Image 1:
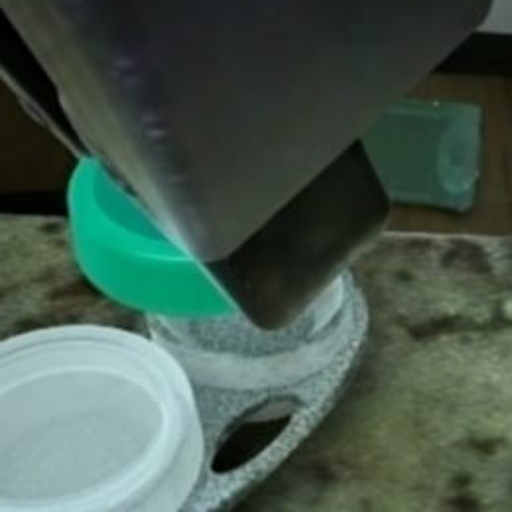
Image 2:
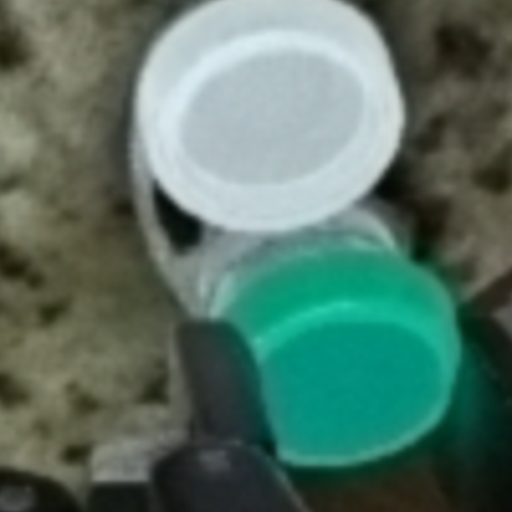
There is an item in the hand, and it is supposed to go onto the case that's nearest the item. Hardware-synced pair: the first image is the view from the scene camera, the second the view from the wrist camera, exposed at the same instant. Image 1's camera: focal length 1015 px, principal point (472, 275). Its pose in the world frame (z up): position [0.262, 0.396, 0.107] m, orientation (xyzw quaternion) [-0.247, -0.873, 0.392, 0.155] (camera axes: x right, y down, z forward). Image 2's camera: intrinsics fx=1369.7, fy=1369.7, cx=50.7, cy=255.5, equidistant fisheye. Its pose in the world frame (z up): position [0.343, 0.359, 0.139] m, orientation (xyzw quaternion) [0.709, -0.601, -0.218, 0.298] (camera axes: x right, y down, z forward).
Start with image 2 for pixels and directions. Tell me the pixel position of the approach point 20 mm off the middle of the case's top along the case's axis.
(334, 418)

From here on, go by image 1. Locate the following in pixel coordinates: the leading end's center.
(205, 230)

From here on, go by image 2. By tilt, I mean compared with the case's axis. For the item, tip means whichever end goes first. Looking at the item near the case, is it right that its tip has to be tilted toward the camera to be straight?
Yes

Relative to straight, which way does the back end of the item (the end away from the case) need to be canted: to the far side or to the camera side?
Far side

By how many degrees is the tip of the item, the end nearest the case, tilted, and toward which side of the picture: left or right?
2° to the right

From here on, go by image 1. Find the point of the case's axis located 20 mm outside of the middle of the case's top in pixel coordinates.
(239, 165)

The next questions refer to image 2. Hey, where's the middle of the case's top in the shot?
(305, 303)

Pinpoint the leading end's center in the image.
(333, 341)

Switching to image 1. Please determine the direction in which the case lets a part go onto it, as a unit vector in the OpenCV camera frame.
[-0.08, 0.76, 0.64]

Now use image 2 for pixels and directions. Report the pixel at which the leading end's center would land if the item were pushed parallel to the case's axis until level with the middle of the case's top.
(316, 275)

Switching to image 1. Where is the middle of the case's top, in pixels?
(249, 287)

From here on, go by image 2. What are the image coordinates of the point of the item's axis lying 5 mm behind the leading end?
(340, 370)

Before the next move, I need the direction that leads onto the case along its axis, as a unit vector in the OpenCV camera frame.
[-0.05, -0.68, 0.73]

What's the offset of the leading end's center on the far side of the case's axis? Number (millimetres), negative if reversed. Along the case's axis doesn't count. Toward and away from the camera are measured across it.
-4.8

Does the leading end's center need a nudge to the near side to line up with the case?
No

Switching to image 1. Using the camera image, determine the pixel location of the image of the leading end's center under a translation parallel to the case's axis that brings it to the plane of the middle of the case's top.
(213, 300)

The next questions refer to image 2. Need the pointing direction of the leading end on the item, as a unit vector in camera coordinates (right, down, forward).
[-0.01, -0.67, 0.74]
